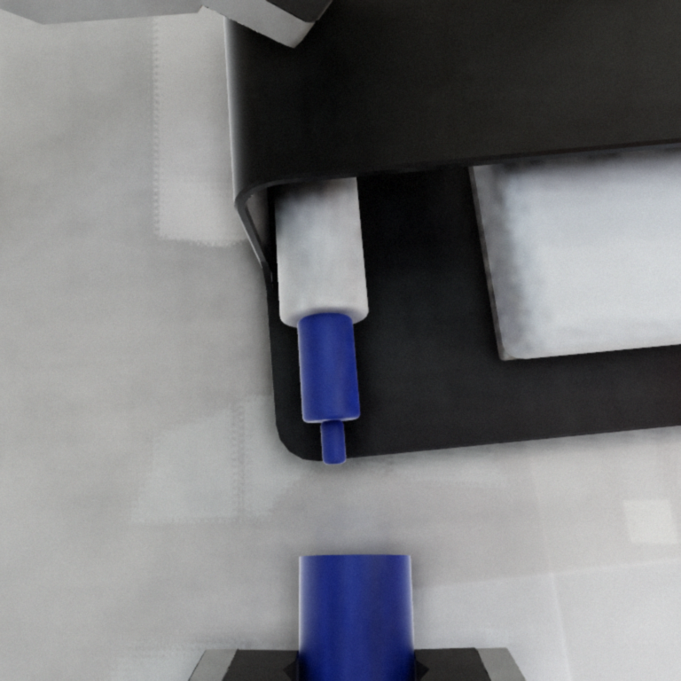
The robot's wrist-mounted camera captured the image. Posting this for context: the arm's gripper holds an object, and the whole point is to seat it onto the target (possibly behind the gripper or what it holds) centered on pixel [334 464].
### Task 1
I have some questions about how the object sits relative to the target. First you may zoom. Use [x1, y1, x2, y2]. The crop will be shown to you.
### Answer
[180, 331, 530, 681]
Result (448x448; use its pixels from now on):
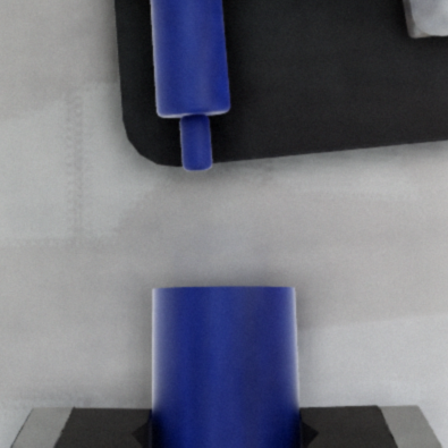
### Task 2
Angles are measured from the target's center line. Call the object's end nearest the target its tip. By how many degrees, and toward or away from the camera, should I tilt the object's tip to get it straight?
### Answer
14 degrees, toward the camera.
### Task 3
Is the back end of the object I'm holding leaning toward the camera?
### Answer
Yes.
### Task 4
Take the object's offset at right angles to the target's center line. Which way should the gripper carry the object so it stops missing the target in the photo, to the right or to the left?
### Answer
It should carry it to the left.
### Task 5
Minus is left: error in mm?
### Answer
2.1 mm
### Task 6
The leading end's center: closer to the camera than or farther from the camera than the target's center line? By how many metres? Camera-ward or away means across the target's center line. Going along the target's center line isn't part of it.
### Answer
Can't tell exactly from this view: somewhere between 0.0150 m closer and 0.0010 m farther. A closer look or another angle would help.
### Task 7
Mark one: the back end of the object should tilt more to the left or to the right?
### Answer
right
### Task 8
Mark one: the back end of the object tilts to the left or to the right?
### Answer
left
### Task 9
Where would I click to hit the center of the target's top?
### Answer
(198, 170)
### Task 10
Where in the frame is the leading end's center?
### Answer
(223, 288)
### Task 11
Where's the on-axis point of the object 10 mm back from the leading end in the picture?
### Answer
(225, 374)
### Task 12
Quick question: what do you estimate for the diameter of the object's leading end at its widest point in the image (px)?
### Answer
142
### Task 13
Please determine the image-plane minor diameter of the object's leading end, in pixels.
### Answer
4
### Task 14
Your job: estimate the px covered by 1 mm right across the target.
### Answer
6.9
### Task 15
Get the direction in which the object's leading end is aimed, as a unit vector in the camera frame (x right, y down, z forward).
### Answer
[-0.01, -0.90, 0.43]
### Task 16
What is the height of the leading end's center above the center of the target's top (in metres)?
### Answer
0.0154
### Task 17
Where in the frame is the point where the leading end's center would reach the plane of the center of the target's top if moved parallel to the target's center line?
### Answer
(212, 170)
